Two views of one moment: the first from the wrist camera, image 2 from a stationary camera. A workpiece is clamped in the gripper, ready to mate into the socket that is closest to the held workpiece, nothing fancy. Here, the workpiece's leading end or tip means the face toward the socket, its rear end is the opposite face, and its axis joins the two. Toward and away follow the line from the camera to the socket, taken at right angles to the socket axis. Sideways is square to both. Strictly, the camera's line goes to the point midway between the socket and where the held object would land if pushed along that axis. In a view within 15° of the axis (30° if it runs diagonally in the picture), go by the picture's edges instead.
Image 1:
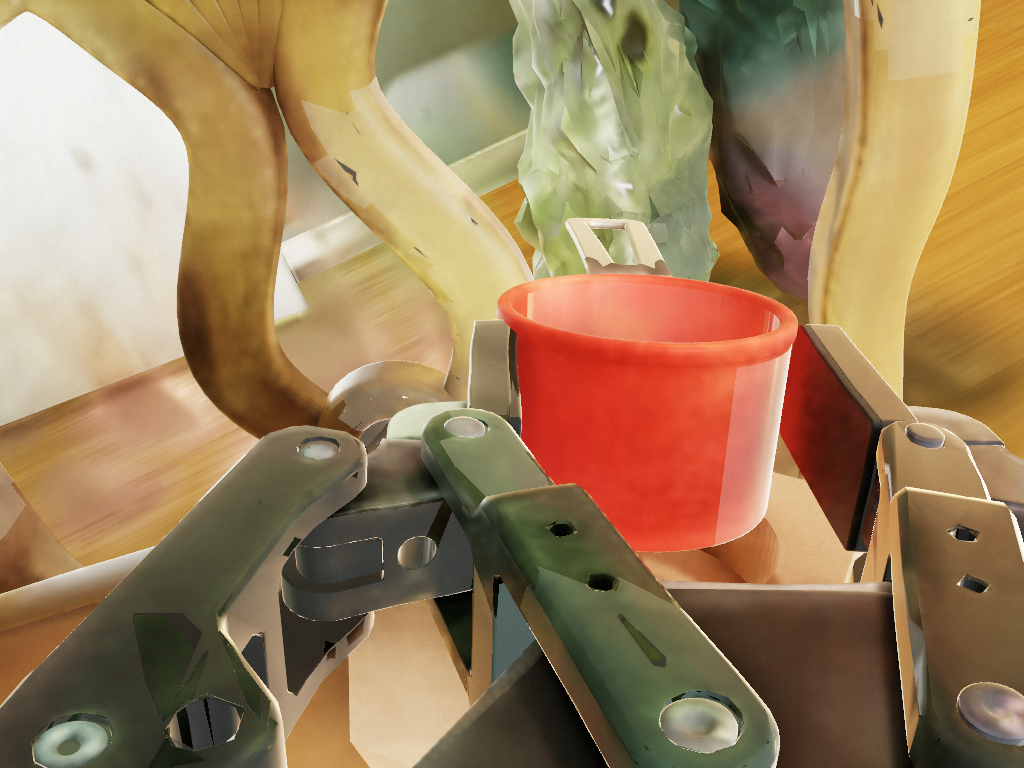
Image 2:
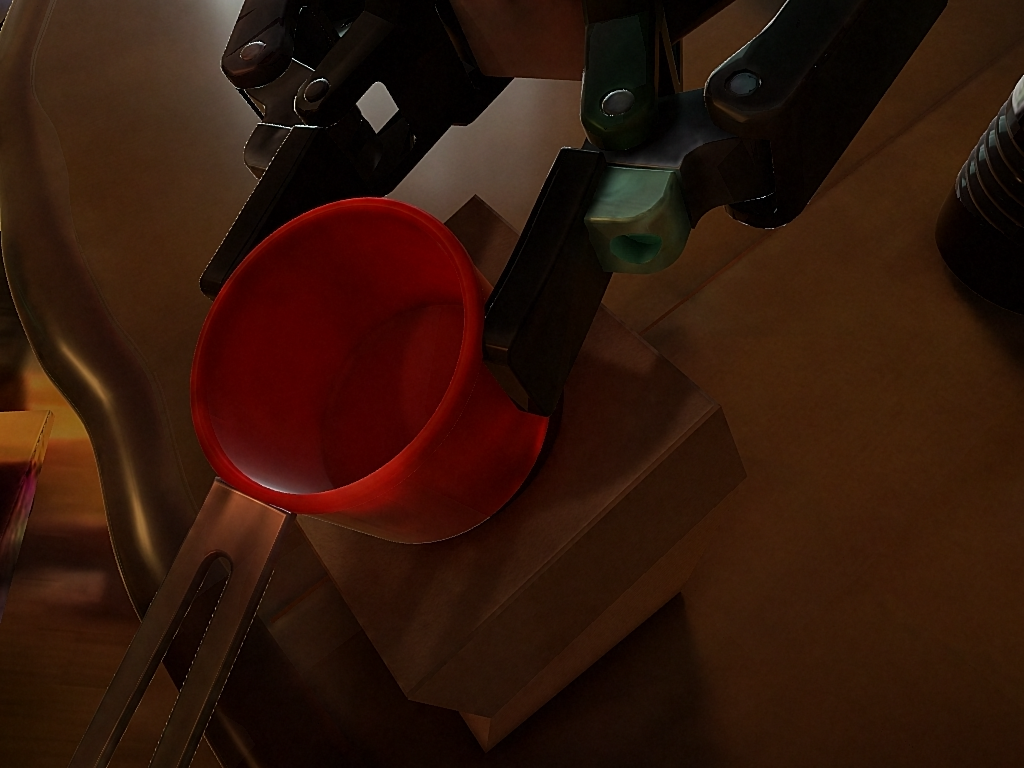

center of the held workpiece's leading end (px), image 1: [630, 491]
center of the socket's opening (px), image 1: [639, 527]
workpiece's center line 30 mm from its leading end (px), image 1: [642, 334]
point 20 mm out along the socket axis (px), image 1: [651, 430]
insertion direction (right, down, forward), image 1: [-0.05, 0.92, 0.40]
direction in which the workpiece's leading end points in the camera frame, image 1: [-0.03, 0.95, 0.32]
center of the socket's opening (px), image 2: [440, 411]
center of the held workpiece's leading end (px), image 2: [429, 414]
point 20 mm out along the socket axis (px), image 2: [393, 368]
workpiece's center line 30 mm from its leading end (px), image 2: [343, 356]
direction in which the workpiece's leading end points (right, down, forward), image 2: [0.37, 0.33, 0.87]
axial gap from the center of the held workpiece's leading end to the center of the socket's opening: 6.2 mm
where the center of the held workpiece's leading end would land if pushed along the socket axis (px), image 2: [443, 426]
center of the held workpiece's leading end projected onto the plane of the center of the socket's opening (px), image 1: [627, 519]
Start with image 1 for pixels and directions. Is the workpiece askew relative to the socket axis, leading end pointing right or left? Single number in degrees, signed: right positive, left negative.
2
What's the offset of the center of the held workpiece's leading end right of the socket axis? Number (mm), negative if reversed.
-2.4
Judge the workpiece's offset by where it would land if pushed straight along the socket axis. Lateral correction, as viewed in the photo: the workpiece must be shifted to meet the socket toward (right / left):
Right
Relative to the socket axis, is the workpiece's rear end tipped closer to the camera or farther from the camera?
farther
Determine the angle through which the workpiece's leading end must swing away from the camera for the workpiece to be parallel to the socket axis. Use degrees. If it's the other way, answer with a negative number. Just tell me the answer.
5
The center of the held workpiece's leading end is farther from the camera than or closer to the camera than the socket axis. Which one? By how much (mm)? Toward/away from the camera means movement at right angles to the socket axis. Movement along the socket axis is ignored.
farther, 2.2 mm
